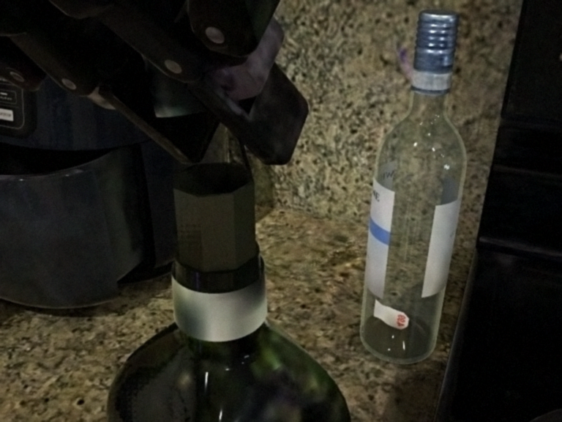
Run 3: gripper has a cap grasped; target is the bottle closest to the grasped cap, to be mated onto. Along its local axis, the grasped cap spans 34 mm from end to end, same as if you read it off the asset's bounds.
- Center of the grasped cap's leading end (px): (209, 104)
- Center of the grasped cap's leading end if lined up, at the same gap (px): (209, 104)
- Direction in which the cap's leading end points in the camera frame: [0.18, 0.94, 0.30]
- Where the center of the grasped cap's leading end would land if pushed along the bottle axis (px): (213, 178)
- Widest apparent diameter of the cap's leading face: 109 px
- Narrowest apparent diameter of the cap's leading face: 11 px

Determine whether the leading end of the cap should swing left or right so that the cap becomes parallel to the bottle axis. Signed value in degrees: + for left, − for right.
+10

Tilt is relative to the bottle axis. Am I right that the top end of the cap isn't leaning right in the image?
Yes

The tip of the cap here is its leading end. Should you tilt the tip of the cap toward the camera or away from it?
away

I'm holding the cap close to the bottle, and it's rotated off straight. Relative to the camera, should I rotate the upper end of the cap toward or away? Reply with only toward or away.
toward
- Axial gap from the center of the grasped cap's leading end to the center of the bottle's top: 23 mm
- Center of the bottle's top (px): (213, 178)
